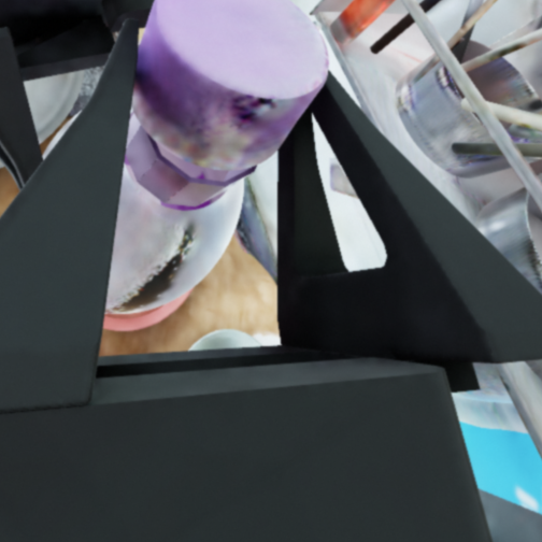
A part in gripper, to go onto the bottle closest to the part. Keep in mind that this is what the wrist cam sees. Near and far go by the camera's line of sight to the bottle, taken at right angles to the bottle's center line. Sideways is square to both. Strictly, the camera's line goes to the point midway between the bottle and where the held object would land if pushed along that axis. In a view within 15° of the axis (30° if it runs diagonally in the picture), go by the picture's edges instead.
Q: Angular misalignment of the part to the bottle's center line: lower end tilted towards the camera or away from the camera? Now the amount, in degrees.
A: towards, 6°

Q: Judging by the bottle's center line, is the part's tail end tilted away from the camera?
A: yes

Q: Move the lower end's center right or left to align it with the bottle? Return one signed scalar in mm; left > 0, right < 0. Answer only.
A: -4.2

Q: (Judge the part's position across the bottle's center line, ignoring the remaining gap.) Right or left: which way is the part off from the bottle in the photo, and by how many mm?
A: Left, 4.2 mm

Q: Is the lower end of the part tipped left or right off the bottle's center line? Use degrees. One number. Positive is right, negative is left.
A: 9
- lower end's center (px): [211, 93]
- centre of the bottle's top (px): [209, 117]
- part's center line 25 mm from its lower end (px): [242, 32]
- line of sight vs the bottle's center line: 33°
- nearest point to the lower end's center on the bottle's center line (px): [223, 102]
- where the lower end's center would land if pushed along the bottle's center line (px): [197, 110]
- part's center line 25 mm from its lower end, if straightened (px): [249, 47]
